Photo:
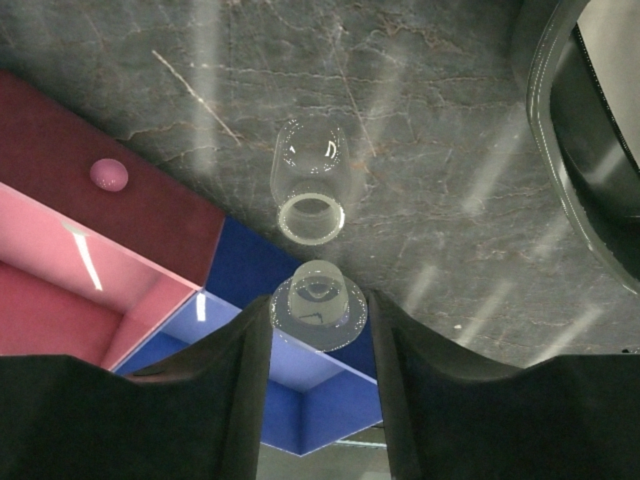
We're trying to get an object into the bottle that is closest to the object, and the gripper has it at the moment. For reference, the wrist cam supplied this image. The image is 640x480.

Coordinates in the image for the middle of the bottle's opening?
[311, 220]

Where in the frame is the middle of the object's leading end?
[318, 282]

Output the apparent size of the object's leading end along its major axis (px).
51 px

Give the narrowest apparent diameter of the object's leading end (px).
43 px

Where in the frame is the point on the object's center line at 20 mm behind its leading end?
[318, 310]

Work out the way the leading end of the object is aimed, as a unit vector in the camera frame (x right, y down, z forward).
[-0.01, -0.45, 0.89]

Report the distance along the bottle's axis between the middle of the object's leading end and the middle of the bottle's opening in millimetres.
32.4 mm

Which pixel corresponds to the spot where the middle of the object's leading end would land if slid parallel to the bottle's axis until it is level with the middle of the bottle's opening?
[317, 234]

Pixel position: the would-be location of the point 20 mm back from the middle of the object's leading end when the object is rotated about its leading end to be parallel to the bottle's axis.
[318, 318]

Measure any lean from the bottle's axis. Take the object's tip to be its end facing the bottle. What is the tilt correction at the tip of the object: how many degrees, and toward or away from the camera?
13.7° toward the camera

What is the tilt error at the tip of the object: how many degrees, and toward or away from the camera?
13.7° away from the camera

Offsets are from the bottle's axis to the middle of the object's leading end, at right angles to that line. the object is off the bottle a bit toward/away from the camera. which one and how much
away, 9.4 mm

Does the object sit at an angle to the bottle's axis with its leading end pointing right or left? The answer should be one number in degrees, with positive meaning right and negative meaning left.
+0.4

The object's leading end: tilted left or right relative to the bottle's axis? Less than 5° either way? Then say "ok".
ok

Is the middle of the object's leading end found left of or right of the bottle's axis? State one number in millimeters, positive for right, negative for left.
+3.0

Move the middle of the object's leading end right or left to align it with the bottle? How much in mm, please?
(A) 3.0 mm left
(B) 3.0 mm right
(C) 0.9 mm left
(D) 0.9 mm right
A
